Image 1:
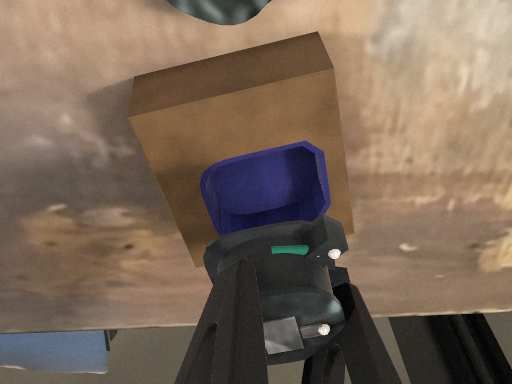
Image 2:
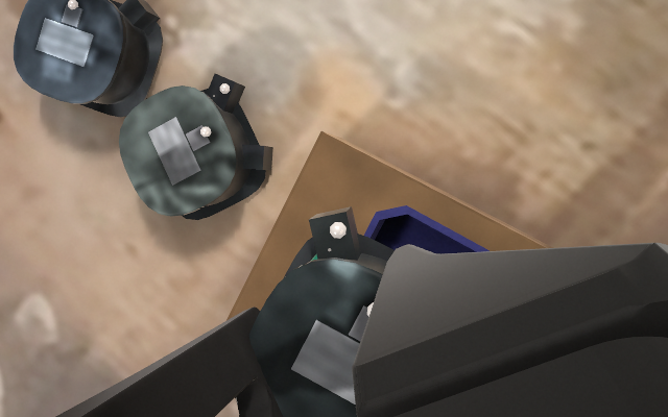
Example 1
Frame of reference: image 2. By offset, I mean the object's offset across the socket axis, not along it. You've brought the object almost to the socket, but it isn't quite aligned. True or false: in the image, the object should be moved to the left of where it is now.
False

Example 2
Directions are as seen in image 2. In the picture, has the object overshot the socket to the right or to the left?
It has overshot to the left.

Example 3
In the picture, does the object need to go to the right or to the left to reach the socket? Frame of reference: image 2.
It needs to go to the right.

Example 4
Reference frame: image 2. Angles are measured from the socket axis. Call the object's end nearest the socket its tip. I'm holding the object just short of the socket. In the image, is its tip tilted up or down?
Up

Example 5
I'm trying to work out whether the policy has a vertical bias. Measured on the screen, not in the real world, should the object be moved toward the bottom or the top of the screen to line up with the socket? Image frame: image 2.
Bottom

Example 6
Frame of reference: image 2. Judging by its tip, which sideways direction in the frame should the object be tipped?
Right

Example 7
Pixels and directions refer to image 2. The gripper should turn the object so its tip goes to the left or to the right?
So the tip goes to the right.
